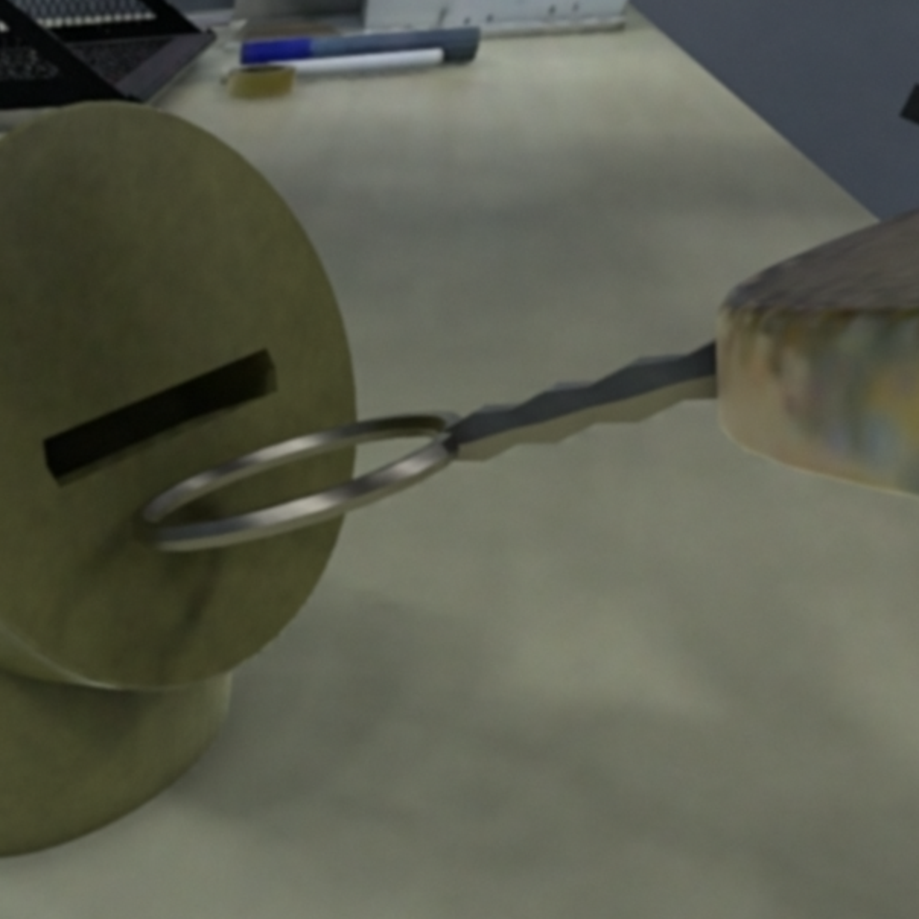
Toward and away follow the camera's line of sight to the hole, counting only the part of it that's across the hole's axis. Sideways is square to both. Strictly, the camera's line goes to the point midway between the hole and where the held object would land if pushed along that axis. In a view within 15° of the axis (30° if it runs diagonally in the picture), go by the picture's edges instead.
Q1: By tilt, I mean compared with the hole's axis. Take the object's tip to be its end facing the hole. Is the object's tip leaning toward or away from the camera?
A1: It's leaning away from the camera.

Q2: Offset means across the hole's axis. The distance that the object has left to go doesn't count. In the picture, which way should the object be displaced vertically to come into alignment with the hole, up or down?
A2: Up

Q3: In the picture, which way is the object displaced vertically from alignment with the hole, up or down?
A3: Down

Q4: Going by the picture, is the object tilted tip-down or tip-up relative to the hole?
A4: tip-up

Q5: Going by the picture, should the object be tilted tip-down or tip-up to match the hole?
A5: tip-down
